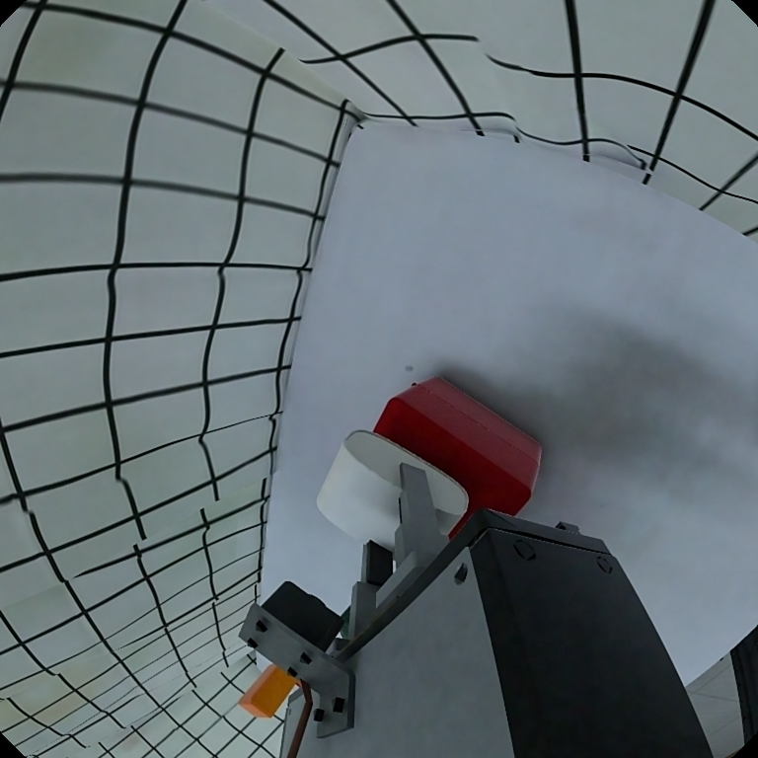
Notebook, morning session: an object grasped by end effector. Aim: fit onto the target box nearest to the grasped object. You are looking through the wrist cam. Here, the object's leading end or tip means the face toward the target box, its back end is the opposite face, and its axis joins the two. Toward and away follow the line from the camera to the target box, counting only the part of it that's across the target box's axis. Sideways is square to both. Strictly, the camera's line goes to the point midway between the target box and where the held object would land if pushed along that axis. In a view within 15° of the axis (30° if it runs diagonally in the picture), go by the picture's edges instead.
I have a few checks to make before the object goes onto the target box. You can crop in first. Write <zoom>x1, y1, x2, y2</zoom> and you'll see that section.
<zoom>190, 270, 570, 650</zoom>
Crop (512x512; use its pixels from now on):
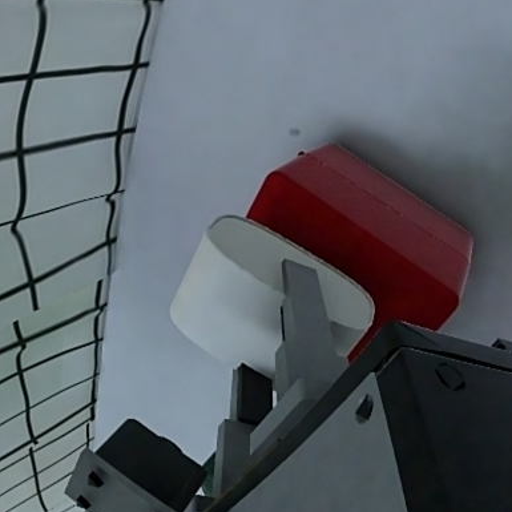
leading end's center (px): [282, 287]
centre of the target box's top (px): [309, 315]
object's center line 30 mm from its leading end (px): [260, 326]
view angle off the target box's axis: 38°
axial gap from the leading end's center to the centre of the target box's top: 22.5 mm
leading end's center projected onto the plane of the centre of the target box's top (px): [304, 266]
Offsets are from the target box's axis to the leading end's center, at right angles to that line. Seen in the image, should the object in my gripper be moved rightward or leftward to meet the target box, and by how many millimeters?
Rightward, 17.2 mm
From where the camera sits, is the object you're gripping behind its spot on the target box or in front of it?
In front
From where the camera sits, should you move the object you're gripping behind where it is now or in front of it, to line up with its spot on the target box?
Behind
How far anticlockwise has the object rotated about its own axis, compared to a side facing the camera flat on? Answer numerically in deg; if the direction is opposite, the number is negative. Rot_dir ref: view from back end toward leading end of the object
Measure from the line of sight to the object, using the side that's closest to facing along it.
-2
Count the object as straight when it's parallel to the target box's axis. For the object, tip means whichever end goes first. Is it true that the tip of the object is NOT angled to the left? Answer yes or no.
no
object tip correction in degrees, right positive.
9
